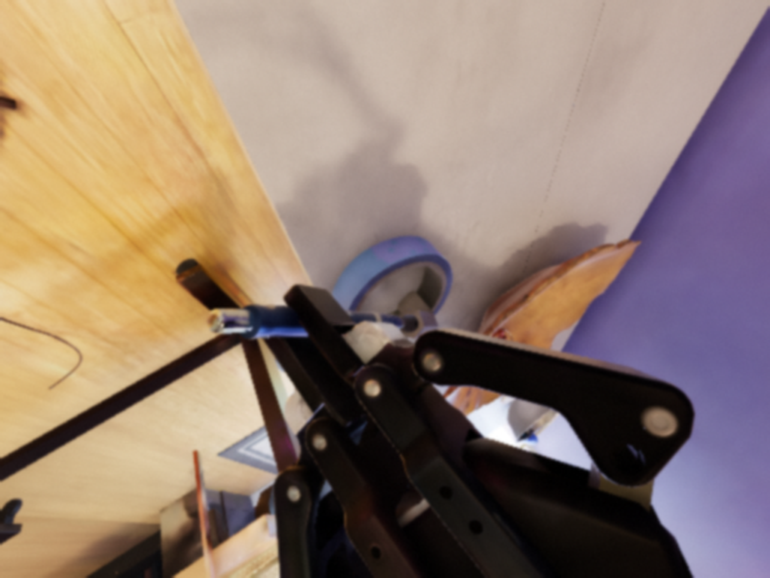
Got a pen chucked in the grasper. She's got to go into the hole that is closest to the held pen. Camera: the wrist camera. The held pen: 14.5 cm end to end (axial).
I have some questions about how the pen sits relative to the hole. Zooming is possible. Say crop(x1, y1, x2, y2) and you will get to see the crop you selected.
crop(340, 250, 500, 410)
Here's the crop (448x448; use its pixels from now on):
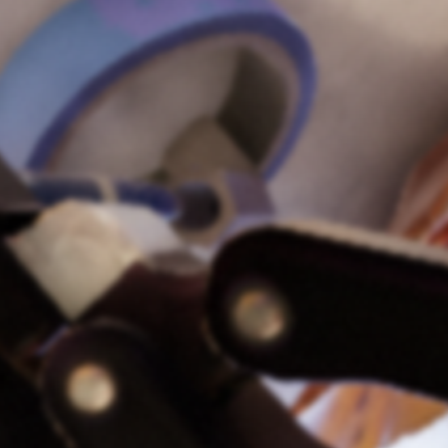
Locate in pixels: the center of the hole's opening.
x=195, y=206
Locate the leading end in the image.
x=178, y=205
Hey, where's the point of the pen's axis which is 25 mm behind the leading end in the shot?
x=139, y=205
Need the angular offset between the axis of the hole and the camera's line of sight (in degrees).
18
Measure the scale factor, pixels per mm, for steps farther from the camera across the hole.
3.8
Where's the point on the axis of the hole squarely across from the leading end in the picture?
x=185, y=206
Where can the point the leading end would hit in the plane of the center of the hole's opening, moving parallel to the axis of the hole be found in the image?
x=188, y=206
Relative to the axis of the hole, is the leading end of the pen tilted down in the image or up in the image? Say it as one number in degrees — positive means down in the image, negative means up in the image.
0
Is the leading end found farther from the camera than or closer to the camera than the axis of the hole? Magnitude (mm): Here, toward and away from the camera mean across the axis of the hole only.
1.7 mm farther
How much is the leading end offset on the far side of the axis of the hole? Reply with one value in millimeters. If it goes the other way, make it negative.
1.7
